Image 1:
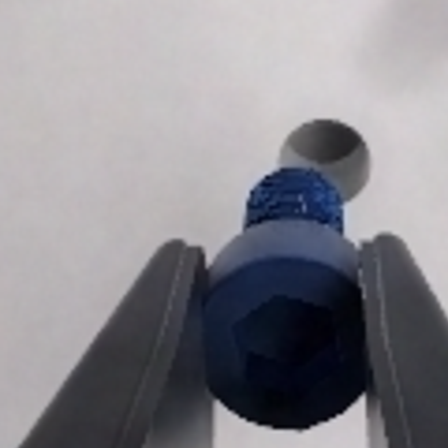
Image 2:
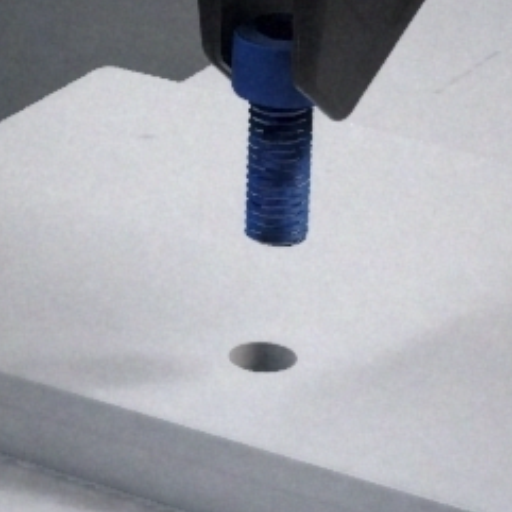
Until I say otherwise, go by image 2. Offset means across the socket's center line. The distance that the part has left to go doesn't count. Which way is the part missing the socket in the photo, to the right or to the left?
It's missing it to the right.
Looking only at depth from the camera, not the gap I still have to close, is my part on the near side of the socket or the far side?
It's on the near side.
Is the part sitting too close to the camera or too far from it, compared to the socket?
Too close
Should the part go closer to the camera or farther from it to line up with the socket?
Farther
